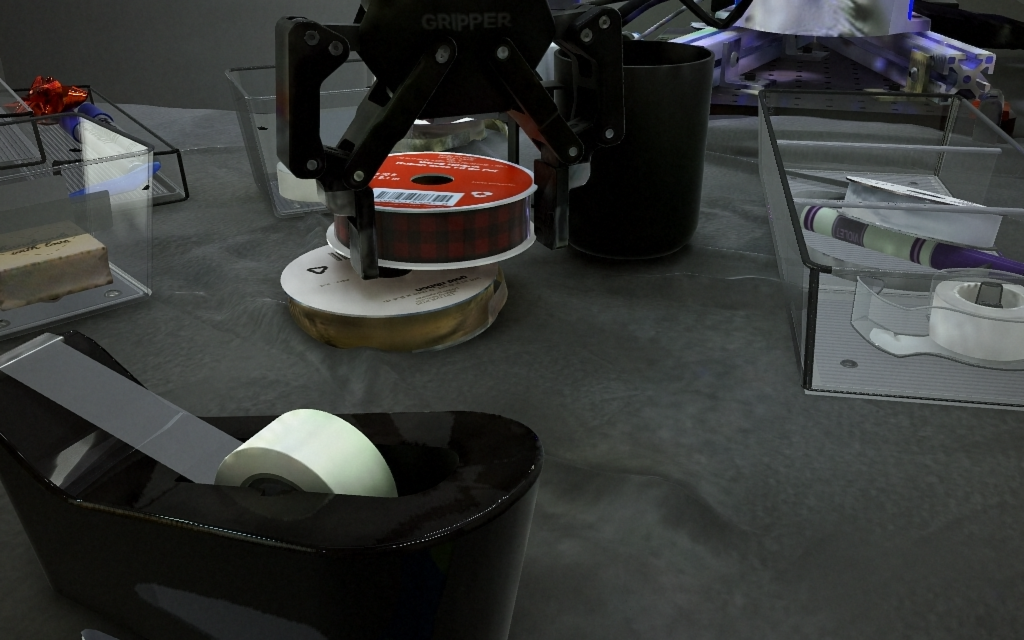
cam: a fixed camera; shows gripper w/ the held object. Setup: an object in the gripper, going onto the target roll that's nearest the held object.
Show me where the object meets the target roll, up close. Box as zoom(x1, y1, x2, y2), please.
zoom(310, 60, 680, 430)
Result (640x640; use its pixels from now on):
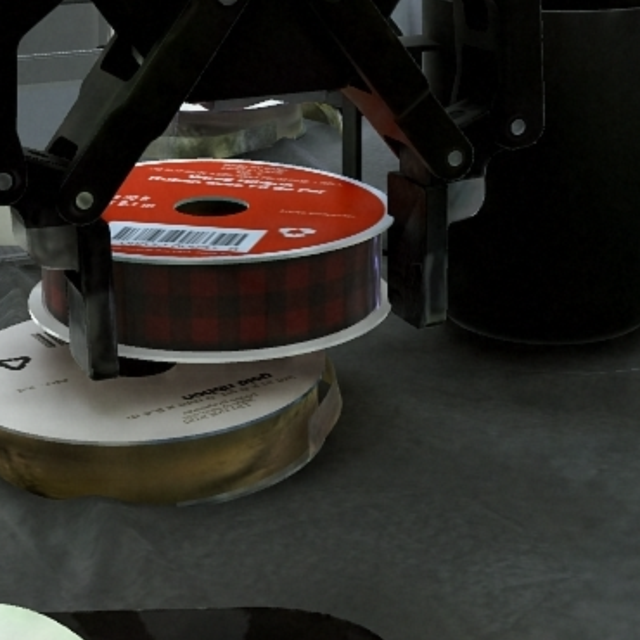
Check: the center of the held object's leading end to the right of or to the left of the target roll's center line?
right
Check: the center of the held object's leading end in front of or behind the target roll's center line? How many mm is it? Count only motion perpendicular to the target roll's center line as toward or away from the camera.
10 mm behind
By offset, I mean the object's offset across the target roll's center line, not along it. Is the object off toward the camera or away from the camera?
away from the camera
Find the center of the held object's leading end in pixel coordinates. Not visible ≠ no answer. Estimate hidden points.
[212, 298]
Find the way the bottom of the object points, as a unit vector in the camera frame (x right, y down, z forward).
[-0.01, 0.91, 0.41]
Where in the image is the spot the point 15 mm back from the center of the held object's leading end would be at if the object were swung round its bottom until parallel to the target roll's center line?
[210, 245]
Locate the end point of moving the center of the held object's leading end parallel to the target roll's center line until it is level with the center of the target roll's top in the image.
[214, 335]
